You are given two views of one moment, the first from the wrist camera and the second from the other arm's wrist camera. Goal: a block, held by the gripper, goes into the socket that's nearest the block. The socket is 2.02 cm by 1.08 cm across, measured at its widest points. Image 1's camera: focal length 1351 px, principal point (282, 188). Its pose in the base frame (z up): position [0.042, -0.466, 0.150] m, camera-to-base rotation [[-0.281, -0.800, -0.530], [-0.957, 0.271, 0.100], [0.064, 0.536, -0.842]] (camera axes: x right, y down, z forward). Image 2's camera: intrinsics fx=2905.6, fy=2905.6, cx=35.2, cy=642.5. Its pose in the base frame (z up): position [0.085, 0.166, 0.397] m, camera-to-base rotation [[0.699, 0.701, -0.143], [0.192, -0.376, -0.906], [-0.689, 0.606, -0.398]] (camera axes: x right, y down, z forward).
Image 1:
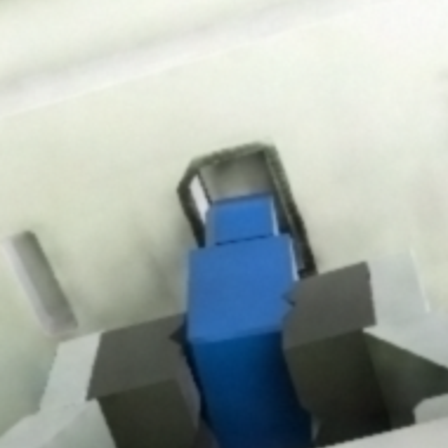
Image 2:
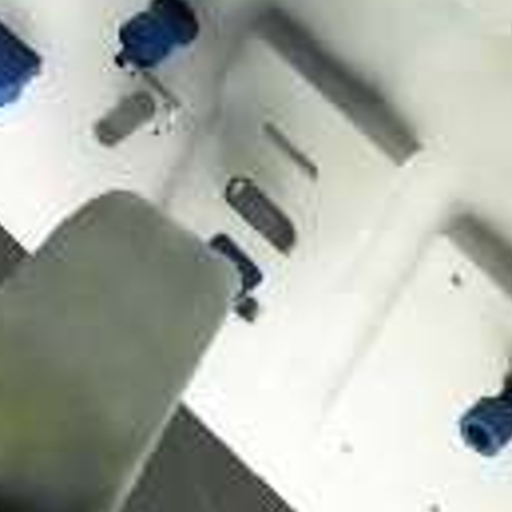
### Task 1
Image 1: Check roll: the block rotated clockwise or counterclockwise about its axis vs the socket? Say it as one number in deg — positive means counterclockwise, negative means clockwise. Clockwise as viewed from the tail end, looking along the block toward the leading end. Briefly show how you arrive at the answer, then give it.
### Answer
Across its leading end, its midline runs from (215, 257) to (281, 246)
Matched to the socket, that would run from (216, 261) to (280, 243)
So it's rolled about 7° clockwise
Answer: -7
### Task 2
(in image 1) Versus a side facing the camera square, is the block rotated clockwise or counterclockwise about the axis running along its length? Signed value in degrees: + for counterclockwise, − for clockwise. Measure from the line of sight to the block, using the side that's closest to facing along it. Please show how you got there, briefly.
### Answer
Across its leading end, its midline runs from (215, 257) to (281, 246)
Square to the camera, that would run from (214, 254) to (282, 250)
So it's rolled about 7° counterclockwise
Answer: 7
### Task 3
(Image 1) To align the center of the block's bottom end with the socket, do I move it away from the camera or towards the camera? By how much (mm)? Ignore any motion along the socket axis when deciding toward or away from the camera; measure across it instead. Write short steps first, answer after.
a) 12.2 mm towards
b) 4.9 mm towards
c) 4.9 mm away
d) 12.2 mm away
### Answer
Image 1: leading end at (248, 252), socket at (246, 223)
Image 2: leading end at (238, 259), socket at (261, 214)
Let g be the gap along the axis, d the offset away from image 1's camera, and s the offset to the right in image 1
s ≈ 0.0 mm
In image 1 it looks 3.5 mm out along the axis: 0.56 g + 0.83 d = 3.5
In image 2 it looks 11.5 mm out along the axis: 0.85 g - 0.01 d + 0.53 s = 11.5
Solving: g = 13.5 mm, d = -4.9 mm
Answer: c
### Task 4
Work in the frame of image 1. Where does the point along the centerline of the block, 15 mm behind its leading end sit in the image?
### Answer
(252, 328)
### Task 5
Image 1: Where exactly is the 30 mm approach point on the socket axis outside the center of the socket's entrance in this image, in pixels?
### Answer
(257, 372)
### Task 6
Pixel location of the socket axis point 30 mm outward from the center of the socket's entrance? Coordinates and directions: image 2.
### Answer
(181, 281)
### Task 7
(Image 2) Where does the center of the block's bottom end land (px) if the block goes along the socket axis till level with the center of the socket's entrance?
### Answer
(273, 229)
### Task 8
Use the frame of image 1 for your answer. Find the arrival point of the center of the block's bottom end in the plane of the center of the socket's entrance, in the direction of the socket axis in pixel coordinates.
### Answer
(244, 192)
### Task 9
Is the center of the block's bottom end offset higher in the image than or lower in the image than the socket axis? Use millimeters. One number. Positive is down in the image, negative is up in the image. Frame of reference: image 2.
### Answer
4.8
